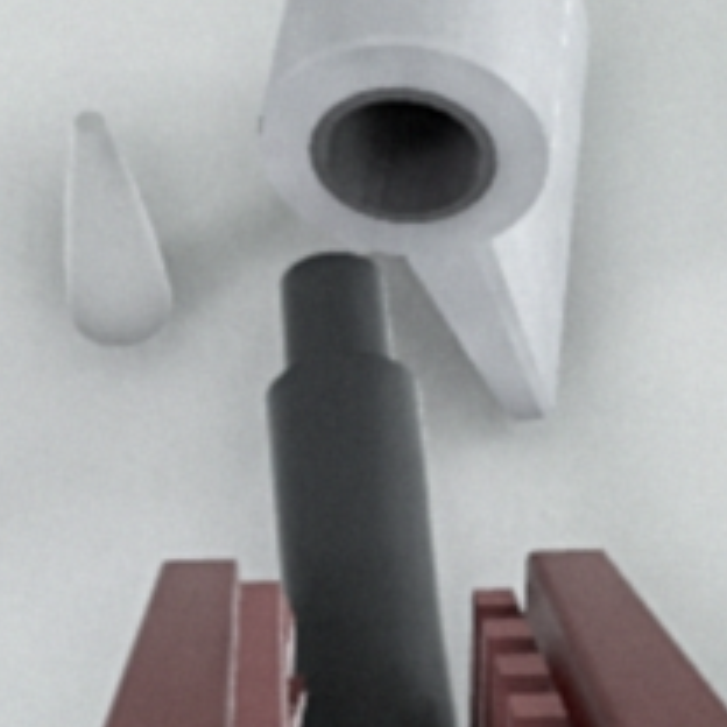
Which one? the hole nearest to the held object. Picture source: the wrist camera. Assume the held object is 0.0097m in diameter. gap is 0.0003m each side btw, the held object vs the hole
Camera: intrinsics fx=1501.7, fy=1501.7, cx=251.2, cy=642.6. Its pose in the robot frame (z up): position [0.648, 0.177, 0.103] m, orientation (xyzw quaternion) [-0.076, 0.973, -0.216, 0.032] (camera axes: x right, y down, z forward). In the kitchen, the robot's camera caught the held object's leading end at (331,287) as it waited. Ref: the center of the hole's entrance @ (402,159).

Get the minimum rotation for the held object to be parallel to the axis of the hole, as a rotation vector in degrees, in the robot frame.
[-2, 0, -12]

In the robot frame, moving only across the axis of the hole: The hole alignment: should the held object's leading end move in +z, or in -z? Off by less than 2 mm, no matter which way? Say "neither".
+z

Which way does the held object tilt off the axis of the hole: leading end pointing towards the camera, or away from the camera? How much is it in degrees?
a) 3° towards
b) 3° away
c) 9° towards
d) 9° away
b

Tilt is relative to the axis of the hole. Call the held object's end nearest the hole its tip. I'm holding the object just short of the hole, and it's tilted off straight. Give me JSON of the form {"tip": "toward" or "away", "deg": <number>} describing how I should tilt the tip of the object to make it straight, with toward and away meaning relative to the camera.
{"tip": "toward", "deg": 3}

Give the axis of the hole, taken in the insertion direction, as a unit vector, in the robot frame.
[0.00, -1.00, 0.00]

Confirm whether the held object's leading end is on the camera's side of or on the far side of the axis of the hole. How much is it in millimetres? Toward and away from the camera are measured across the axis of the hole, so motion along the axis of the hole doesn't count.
far side, 3.4 mm

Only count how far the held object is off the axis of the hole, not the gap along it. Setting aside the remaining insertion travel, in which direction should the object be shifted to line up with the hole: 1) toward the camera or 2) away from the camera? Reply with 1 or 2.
1

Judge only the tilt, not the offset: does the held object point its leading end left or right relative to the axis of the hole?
left

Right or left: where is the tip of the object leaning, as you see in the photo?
left

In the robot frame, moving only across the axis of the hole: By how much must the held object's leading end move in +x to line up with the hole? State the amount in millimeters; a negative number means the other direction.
-3.4

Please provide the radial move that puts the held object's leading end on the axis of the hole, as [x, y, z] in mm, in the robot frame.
[-3.4, 0.0, 3.2]
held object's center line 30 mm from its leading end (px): (370,708)
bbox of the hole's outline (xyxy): [322, 98, 482, 214]
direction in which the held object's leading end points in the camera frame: [-0.05, -0.89, 0.46]
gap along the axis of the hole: 8.4 mm
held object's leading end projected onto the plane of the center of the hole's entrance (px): (348,187)
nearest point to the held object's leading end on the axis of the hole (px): (386,261)
